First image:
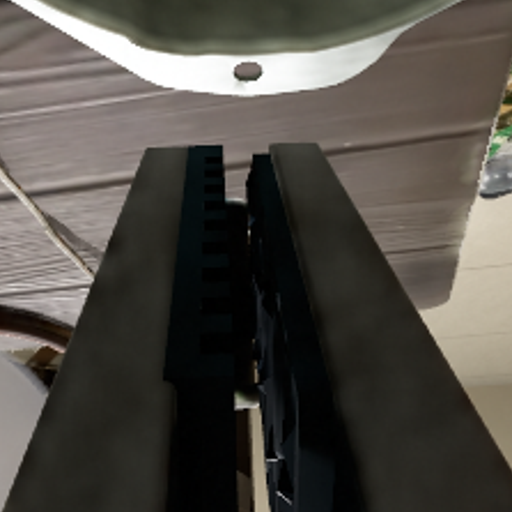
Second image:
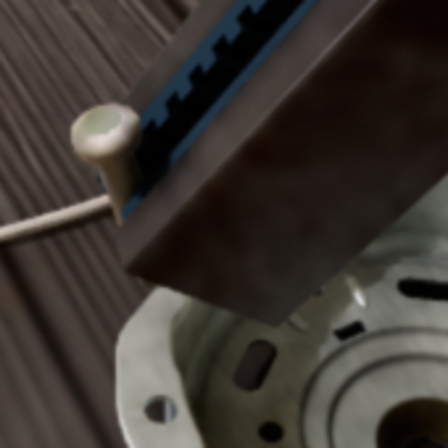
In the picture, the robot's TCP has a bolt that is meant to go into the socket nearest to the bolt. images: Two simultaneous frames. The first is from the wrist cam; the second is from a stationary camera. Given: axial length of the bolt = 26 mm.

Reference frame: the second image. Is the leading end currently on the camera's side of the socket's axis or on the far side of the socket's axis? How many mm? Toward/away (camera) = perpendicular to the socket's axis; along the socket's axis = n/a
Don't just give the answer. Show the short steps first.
The second image: leading end at [157, 278], socket at [161, 409]
The first image: leading end at [232, 200], socket at [248, 71]
Let g be the gap along the axis, d the offset away from the second image's camera, and s the offset to the right in the second image
s ≈ -1.5 mm
In the second image it looks 15.5 mm out along the axis: 0.6 g + 0.8 d + 0.01 s = 15.5
In the first image it looks 16.8 mm out along the axis: 0.74 g - 0.24 d - 0.63 s = 16.8
Solving: g = 22.3 mm, d = 2.7 mm
Final answer: Far side, 2.7 mm
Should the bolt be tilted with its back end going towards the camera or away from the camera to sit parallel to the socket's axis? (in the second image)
Away
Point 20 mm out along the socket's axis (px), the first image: [254, 183]
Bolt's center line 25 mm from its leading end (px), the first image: [239, 398]
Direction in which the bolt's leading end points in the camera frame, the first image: [-0.03, -0.96, 0.28]
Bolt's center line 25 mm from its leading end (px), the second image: [104, 128]
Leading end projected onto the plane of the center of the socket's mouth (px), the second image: [150, 391]
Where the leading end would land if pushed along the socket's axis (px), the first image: [227, 75]
